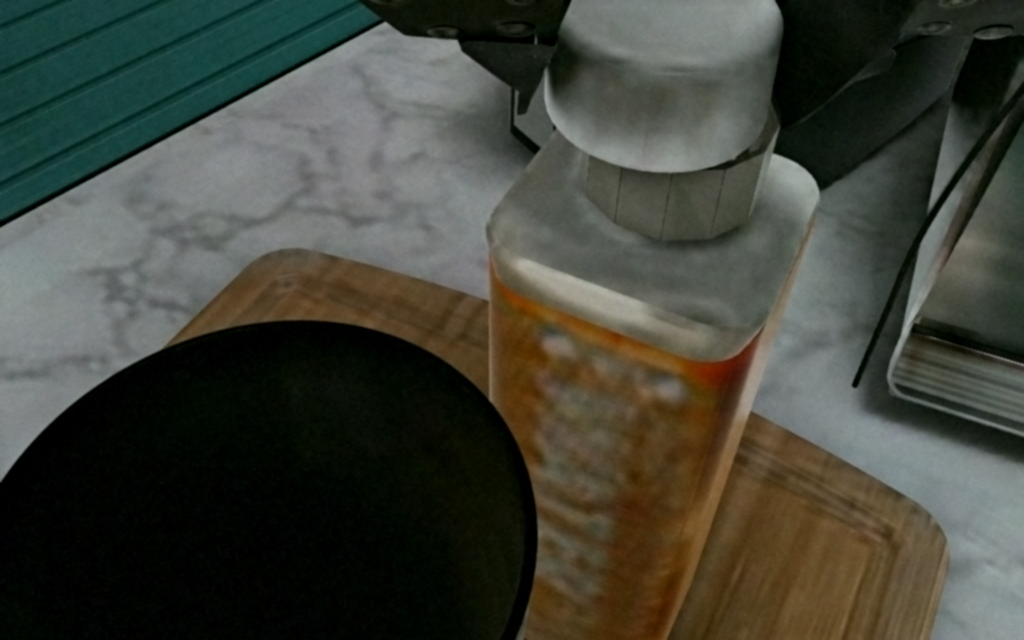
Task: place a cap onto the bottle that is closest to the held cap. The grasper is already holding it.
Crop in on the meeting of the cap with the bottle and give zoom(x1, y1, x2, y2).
zoom(390, 0, 880, 490)
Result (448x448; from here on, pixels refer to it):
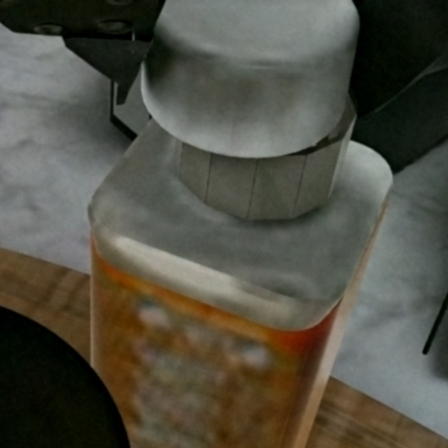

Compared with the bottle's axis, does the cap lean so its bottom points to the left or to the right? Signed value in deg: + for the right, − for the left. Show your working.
Bottom at [241, 96]
20 mm back along its center line: [254, 9]
If it were straight, that would be at [254, 9]
The difference has a component of 0.4 px to the left
At about 5.22 px/mm, that's 0.4 / 5.22 = 0.1 mm
Its tail end leans asin(0.1 / 20) = 0° that way
Answer: 0

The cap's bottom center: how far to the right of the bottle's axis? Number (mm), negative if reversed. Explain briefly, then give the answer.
Bottom at [241, 96], bottle at [267, 101]
Gap along the axis ≈ 1.9 mm
Pushed straight on, it lands at [240, 103]
Its miss has a component of 26.1 px to the left
Scale that way ≈ 4.78 px/mm
Offset = 26.1 / 4.78 = 5.5 mm
Answer: -5.5

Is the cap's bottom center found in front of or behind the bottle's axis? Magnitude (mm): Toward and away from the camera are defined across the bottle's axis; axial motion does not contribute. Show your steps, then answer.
Bottom at [241, 96], bottle at [267, 101]
Gap along the axis ≈ 1.9 mm
Pushed straight on, it lands at [240, 103]
Its miss has a component of 5.6 px toward the viewer
Scale that way ≈ 2.8 px/mm
Offset = 5.6 / 2.8 = 2.0 mm
Answer: in front, 2.0 mm
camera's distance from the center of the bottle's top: 20.2 cm
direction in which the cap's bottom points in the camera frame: [-0.02, 0.67, 0.74]
